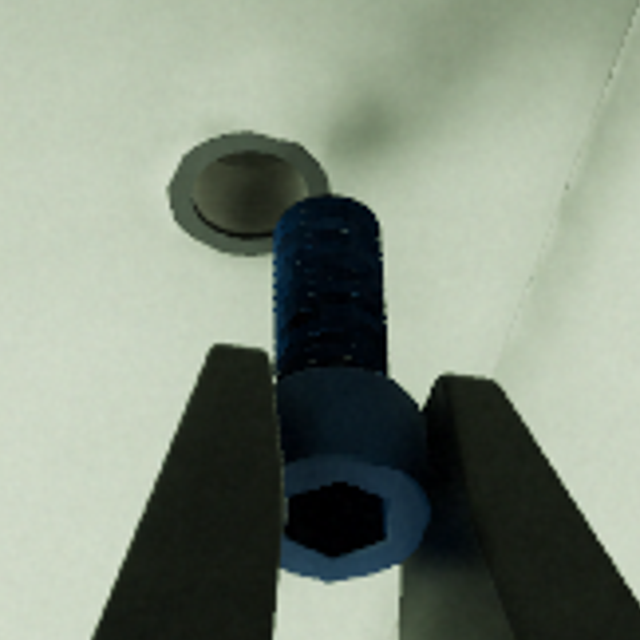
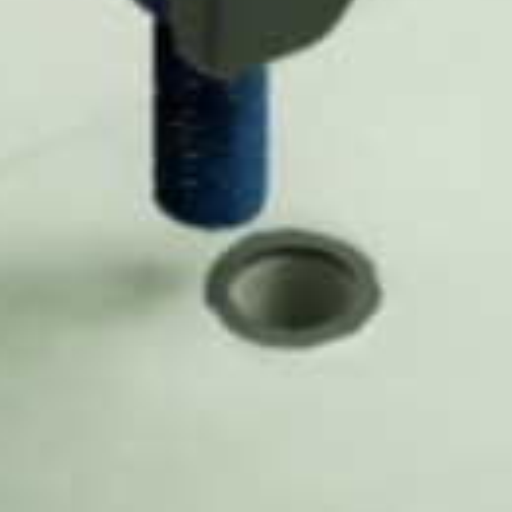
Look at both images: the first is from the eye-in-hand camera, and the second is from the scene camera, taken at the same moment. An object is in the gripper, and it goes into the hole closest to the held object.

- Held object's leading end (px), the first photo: (327, 229)
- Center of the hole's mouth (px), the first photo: (249, 196)
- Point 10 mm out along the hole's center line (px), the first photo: (249, 284)
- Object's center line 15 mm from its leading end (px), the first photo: (331, 375)
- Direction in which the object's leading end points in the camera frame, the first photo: [-0.04, -0.57, 0.82]
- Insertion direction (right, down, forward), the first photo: [-0.04, -0.56, 0.83]
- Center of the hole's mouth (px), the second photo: (293, 288)
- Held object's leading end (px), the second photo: (210, 198)
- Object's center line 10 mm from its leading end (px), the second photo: (210, 88)
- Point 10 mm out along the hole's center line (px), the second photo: (293, 181)
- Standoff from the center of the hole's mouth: 6.5 mm
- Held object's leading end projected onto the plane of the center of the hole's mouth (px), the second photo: (211, 267)
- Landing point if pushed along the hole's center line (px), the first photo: (324, 173)
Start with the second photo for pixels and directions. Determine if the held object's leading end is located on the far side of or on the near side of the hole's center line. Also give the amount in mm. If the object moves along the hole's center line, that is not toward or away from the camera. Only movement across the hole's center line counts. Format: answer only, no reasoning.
2.3 mm to the far side
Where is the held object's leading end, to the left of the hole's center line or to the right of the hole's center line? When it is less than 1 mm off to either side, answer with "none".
Left
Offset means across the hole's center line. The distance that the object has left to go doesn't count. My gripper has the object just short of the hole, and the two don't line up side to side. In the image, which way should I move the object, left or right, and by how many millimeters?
Right, 5.9 mm
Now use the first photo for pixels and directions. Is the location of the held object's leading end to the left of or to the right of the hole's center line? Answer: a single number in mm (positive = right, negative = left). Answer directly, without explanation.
5.9
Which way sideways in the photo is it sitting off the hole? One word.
right
